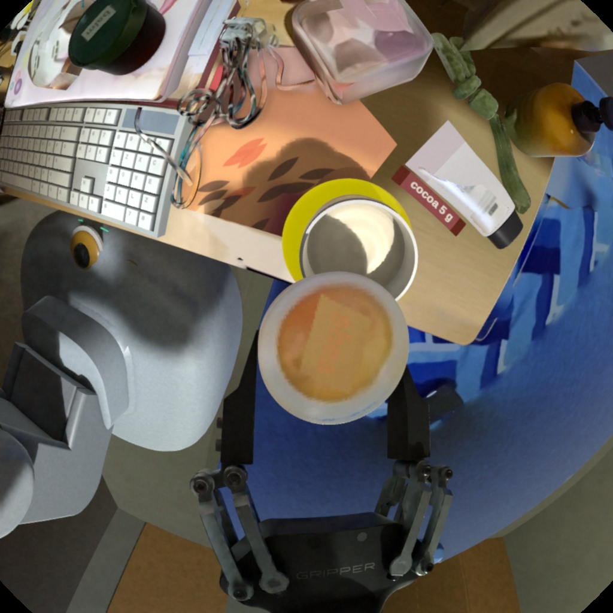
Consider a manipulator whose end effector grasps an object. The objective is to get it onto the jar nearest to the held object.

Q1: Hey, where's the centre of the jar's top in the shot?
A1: (359, 260)
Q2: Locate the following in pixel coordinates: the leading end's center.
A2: (330, 345)
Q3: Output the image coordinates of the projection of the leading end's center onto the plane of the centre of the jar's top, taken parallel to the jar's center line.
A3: (331, 321)
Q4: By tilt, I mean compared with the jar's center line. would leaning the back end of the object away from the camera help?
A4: yes
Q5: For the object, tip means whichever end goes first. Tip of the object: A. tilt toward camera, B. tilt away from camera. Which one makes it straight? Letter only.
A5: A
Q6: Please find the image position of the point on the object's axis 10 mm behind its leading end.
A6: (336, 350)
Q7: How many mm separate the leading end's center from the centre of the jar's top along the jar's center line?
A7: 25.4 mm
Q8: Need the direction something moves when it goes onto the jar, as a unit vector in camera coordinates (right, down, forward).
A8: [0.10, -0.41, 0.91]
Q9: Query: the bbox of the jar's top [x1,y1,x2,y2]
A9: [299, 200, 417, 314]
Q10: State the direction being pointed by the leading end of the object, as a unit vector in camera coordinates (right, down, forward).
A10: [-0.18, -0.07, 0.98]
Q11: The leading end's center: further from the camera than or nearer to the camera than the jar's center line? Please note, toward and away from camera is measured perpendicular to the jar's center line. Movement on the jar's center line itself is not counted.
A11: further
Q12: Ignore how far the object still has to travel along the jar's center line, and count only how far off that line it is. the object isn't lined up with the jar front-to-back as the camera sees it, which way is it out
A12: back, away from the camera
